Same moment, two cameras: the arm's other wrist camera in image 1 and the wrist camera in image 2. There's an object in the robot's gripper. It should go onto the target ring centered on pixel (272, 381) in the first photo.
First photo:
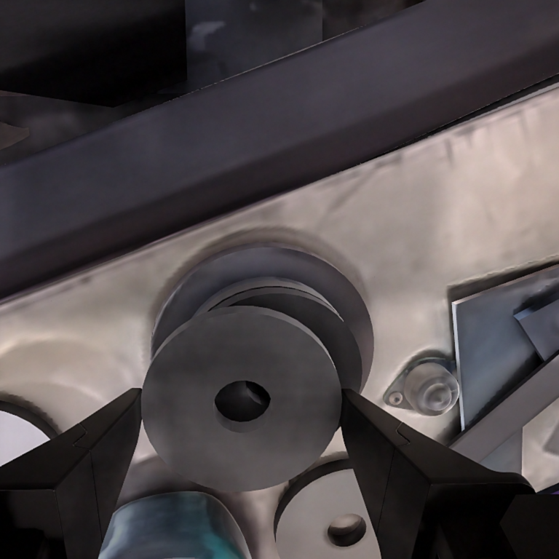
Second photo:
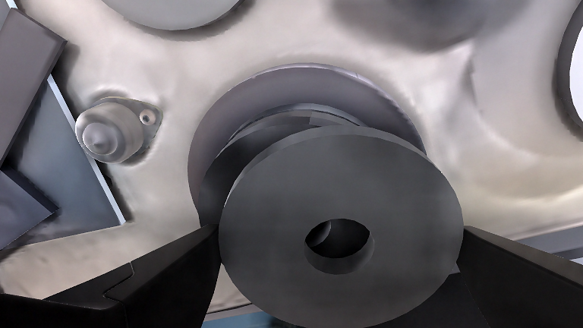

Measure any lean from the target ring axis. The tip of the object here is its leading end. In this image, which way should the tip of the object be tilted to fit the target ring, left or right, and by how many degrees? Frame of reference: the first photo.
Left, 5 degrees

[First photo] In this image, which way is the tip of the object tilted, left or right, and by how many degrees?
Right, 5 degrees

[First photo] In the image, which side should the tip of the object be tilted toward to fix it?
Left

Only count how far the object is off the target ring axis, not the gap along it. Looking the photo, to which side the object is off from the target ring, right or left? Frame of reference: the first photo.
Left

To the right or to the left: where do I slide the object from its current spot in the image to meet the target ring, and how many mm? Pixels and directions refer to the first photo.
To the right, 12.8 mm

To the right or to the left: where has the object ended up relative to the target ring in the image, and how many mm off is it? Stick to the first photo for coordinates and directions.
To the left, 12.8 mm
